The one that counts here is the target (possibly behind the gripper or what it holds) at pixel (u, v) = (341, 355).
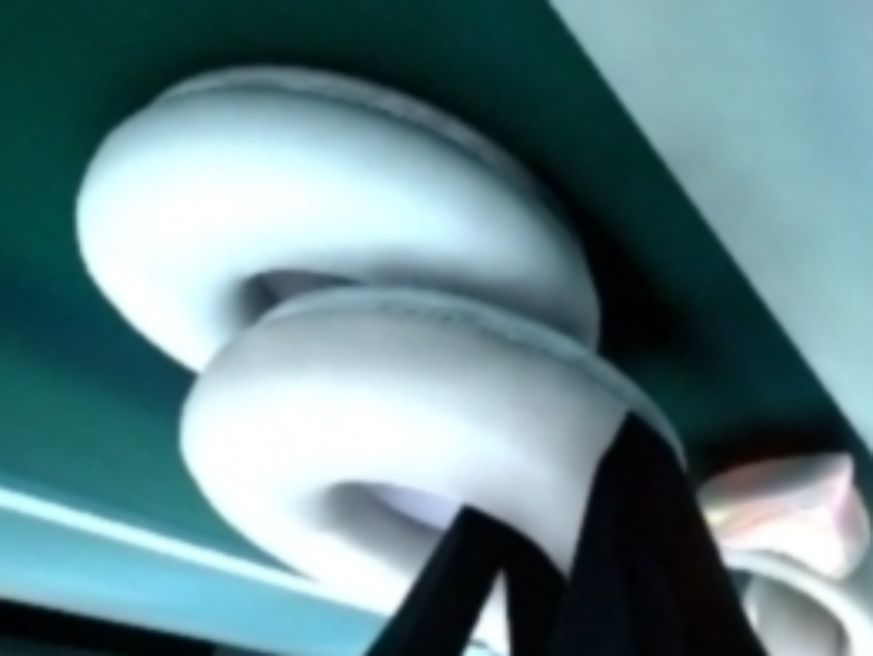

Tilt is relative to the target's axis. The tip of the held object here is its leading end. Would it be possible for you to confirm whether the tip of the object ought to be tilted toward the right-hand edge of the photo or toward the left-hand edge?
It ought to be tilted toward the left-hand edge.

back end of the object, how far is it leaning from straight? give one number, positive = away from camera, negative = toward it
-7°

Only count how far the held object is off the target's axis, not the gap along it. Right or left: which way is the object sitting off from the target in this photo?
right
